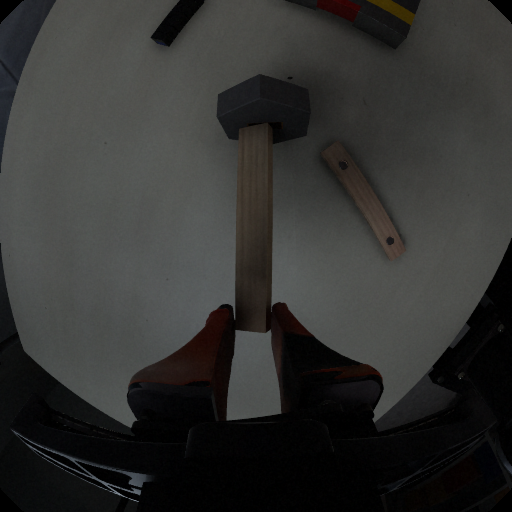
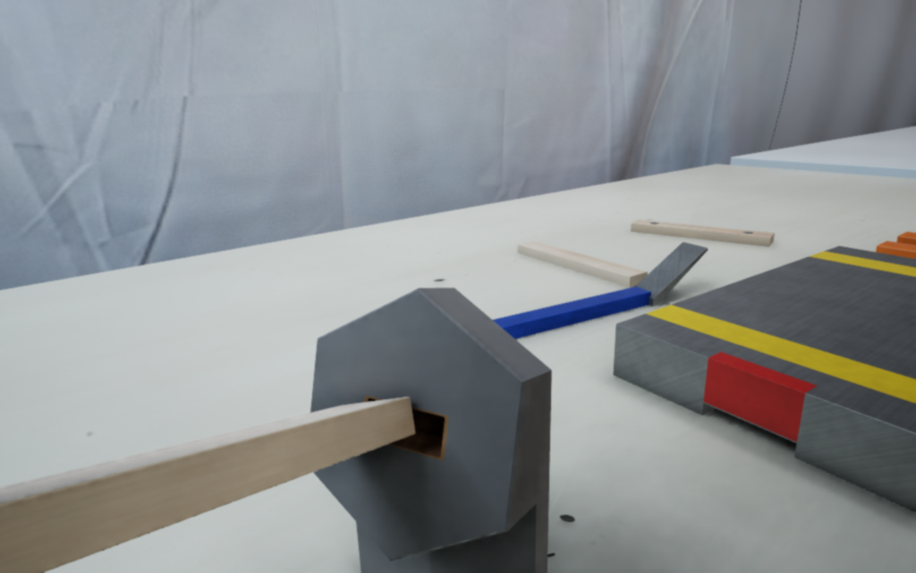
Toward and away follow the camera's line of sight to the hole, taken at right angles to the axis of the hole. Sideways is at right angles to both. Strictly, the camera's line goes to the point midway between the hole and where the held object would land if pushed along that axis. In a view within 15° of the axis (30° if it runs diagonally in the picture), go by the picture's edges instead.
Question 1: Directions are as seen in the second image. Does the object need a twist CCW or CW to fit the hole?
It needs an 18° twist CW.
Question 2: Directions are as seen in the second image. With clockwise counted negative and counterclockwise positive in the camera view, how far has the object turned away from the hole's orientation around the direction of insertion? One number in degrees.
+18°
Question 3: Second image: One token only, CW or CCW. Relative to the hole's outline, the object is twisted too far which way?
CCW
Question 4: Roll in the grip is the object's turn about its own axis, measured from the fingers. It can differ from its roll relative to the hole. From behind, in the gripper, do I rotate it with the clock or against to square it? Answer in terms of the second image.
with
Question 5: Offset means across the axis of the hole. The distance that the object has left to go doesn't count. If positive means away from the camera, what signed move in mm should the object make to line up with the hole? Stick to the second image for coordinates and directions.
-4.2 mm
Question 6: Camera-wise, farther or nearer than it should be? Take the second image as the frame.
Farther
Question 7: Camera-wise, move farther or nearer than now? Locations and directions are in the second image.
Nearer
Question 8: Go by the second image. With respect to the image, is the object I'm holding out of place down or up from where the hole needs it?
up
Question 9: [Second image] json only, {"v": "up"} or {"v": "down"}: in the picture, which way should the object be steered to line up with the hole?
{"v": "down"}
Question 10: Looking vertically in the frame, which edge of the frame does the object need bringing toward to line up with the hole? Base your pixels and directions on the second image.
The bottom edge
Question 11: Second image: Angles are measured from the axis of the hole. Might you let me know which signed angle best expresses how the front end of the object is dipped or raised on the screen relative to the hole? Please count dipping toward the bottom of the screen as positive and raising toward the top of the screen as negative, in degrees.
+2°
